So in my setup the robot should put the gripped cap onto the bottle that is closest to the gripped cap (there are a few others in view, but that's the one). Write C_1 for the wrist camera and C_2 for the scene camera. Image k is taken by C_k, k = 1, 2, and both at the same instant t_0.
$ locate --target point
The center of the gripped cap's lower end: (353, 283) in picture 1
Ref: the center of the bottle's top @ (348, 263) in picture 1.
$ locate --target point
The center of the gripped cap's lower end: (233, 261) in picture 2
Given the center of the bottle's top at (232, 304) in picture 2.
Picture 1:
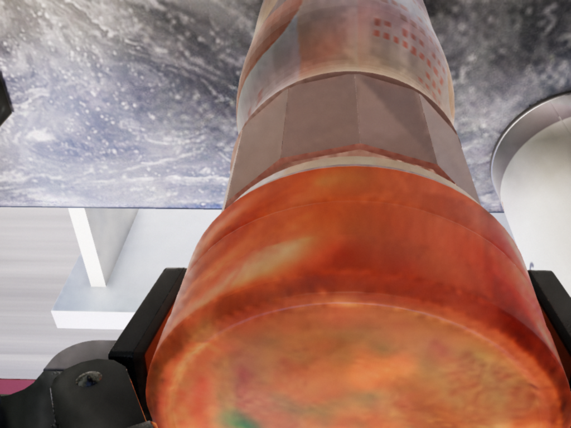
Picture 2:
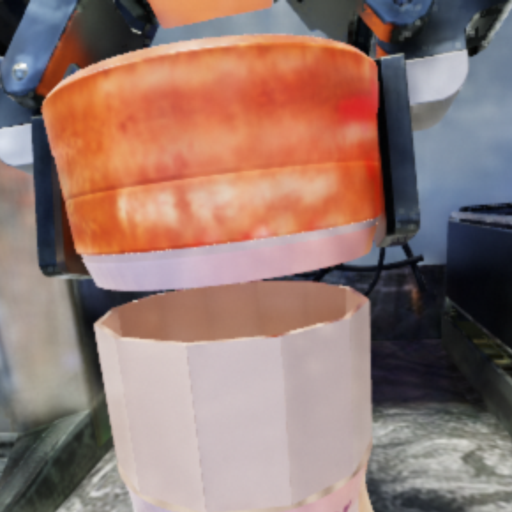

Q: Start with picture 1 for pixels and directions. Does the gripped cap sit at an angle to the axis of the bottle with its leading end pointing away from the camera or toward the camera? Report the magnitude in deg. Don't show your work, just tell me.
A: 0°

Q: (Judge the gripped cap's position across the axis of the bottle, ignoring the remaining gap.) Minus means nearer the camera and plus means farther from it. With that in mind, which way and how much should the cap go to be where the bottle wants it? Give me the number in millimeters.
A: +2.9 mm

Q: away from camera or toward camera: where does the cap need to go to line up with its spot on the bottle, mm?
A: away from camera, 2.9 mm

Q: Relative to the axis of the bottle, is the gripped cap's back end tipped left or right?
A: left

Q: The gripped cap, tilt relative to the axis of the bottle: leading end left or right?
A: right

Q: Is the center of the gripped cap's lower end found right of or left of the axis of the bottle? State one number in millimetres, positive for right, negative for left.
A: +0.8

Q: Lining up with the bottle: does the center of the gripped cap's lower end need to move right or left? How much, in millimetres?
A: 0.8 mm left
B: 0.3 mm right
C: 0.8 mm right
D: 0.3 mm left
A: A

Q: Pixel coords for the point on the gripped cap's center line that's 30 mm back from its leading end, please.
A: (352, 397)

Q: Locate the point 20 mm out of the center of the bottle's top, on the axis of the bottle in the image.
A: (351, 326)

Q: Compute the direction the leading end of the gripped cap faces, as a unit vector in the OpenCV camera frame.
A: [0.09, -0.60, 0.79]

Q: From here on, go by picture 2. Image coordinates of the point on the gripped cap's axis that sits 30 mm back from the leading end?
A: (216, 132)

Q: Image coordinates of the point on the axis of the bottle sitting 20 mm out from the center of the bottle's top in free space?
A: (224, 221)

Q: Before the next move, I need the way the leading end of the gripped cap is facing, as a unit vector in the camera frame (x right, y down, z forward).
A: [0.12, 0.96, 0.24]

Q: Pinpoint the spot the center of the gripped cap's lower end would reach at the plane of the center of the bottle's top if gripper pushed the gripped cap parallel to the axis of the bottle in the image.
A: (237, 301)

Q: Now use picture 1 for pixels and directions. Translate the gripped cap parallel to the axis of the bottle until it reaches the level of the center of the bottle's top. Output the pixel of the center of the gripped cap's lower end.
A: (351, 254)

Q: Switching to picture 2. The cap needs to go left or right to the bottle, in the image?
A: Left

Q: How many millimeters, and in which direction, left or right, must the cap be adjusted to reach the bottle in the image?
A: 1.3 mm, left

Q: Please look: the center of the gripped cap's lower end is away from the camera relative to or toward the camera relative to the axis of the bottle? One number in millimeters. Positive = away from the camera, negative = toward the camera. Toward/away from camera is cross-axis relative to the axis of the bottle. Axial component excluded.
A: +2.7

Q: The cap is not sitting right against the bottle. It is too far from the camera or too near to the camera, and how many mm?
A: Too far from the camera, by 2.7 mm.
